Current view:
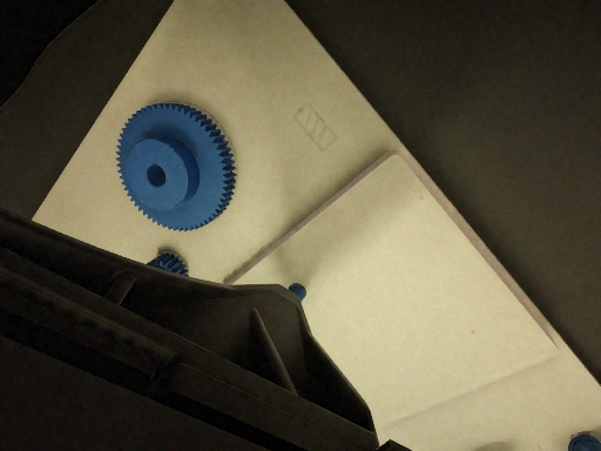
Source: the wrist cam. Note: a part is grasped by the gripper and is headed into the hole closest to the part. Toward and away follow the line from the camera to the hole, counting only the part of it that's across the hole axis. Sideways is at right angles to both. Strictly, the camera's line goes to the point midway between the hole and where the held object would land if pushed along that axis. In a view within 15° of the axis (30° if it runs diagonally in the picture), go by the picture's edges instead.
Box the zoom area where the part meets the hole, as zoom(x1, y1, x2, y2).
zoom(220, 240, 340, 360)
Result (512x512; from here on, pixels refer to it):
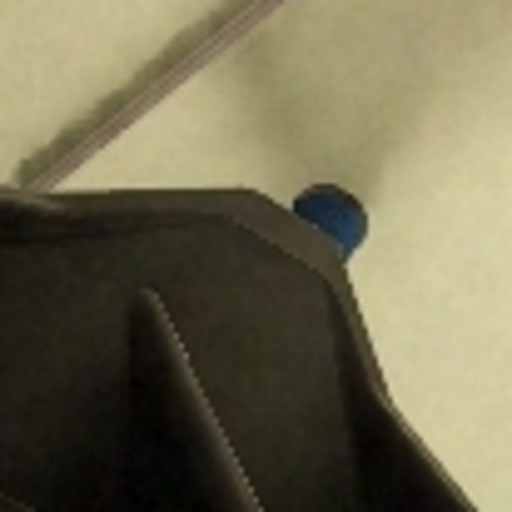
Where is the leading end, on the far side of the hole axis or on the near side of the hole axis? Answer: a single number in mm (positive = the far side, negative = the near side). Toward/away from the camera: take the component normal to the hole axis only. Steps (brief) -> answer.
Leading end at [326, 225], hole at [329, 220]
Gap along the axis ≈ 1.7 mm
Pushed straight in, it lands at [330, 217]
Its miss has a component of 3.1 px to the near side
Scale that way ≈ 7.43 px/mm
Offset = 3.1 / 7.43 = 0.4 mm
Answer: -0.4
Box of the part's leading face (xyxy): [290, 191, 362, 259]
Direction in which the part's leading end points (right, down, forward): [0.25, -0.26, 0.93]
